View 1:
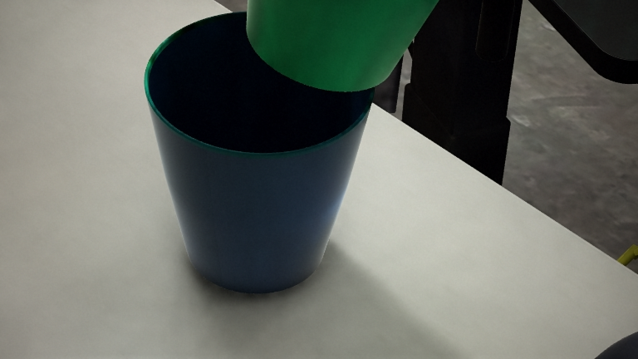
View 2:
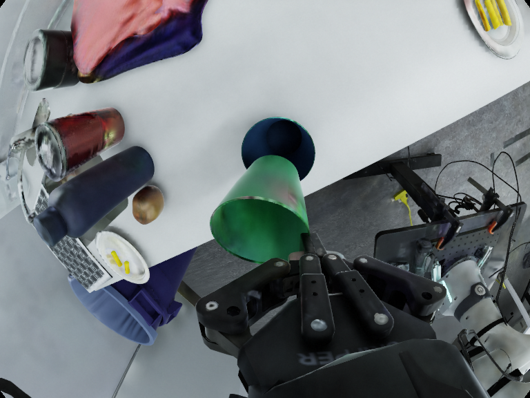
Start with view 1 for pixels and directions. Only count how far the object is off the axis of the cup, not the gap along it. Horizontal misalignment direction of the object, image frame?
right
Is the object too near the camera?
No
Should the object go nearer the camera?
Yes
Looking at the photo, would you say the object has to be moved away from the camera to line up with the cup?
No
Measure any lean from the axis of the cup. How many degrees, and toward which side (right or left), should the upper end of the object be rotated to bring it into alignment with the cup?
12° to the left
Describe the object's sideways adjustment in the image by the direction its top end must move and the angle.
Left, 12°
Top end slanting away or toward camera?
away
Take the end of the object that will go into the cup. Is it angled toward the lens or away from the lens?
Toward the lens
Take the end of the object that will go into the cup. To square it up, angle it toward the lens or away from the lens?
Away from the lens
